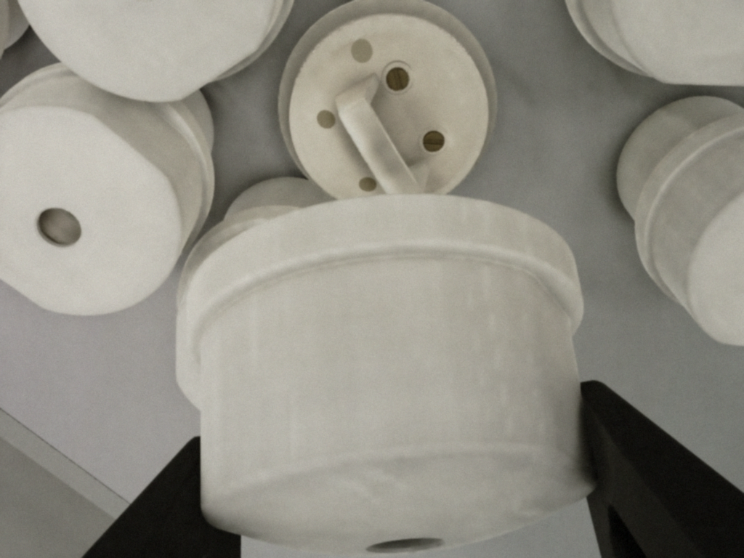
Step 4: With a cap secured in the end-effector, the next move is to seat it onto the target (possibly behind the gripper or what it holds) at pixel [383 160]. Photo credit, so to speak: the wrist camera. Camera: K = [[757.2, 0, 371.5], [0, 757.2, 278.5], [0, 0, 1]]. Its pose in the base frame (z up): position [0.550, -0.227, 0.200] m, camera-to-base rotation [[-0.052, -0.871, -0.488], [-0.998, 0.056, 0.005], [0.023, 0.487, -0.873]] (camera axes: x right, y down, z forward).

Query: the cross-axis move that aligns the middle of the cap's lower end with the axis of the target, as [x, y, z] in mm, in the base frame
[0.3, -2.0, 0.0]
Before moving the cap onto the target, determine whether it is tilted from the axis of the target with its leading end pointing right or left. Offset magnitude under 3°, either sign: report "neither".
neither
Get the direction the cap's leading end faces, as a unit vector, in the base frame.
[0.54, 0.03, -0.84]
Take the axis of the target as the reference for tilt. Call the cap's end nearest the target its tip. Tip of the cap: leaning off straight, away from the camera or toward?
Toward
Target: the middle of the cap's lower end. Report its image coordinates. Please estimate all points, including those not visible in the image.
(382, 301)
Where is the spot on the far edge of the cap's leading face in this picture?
(388, 370)
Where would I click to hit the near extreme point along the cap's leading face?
(373, 192)
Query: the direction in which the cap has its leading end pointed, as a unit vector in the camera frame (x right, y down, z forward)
[-0.08, -0.88, 0.47]
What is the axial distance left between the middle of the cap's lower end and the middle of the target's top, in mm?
52.1 mm
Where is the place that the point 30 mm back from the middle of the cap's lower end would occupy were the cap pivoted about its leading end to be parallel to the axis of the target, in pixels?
(393, 457)
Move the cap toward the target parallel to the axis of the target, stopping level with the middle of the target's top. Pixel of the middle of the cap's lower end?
(372, 162)
